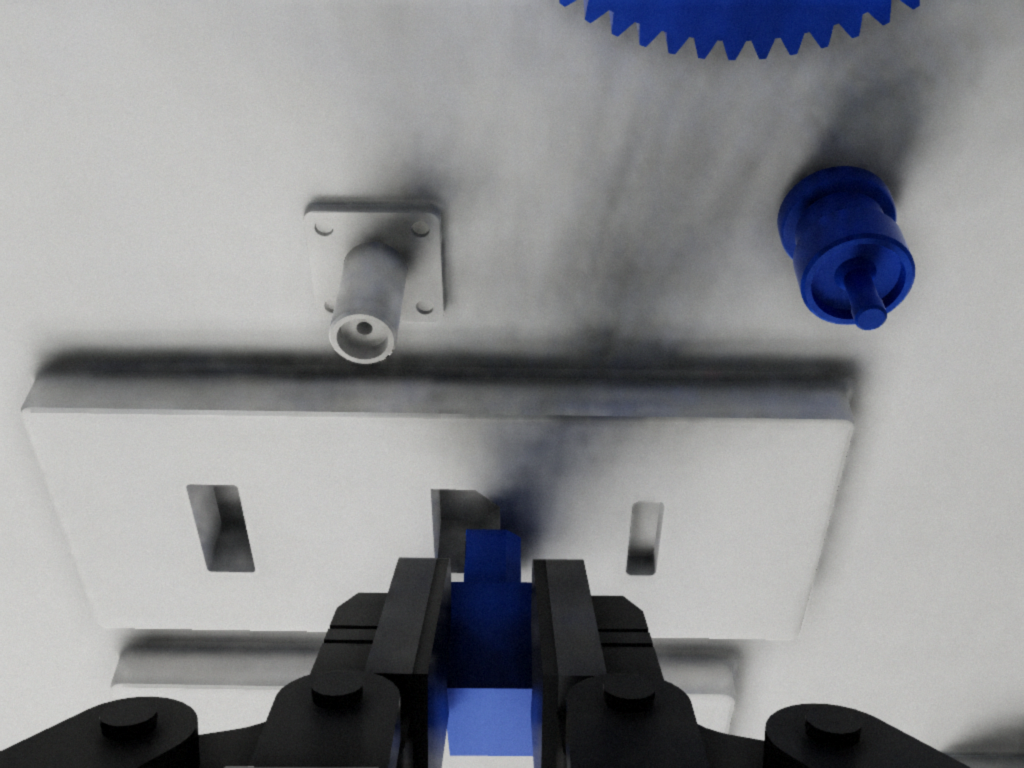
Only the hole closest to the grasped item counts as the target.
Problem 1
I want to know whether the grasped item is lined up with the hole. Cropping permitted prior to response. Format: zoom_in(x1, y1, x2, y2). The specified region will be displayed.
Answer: zoom_in(310, 398, 680, 768)
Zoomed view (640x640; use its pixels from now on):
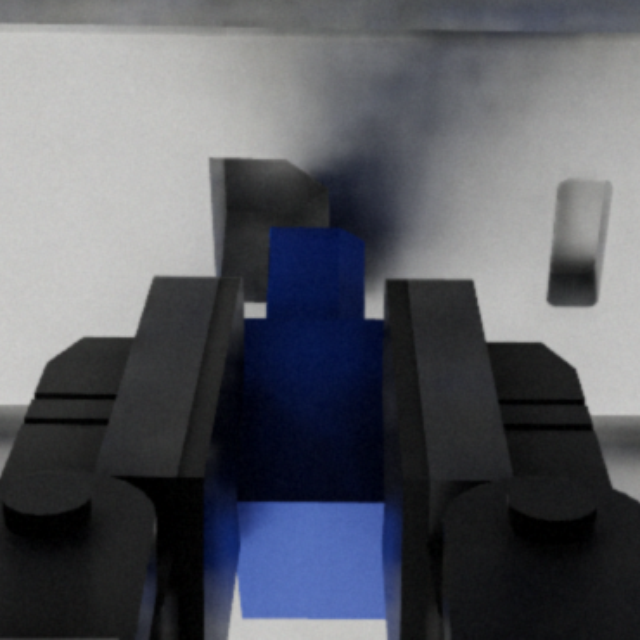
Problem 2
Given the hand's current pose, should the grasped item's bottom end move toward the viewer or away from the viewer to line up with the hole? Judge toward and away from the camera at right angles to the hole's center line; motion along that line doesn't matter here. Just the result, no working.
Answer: Toward
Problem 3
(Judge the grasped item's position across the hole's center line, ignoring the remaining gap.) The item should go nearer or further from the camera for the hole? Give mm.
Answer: Nearer, 2.6 mm.
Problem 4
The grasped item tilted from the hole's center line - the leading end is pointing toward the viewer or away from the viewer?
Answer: Toward
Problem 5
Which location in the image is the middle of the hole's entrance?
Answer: (271, 234)
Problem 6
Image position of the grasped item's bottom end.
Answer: (319, 280)
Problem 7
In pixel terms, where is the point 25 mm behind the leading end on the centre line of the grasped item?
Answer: (312, 548)
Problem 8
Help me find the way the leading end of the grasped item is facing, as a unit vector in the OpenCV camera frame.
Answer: [0.01, -0.75, 0.66]
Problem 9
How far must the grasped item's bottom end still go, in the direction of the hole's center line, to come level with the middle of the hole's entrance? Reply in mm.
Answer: 2.9 mm
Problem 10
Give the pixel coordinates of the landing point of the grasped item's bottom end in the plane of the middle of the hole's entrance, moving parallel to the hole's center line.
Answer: (319, 255)
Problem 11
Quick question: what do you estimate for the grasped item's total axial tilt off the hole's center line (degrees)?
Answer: 8°
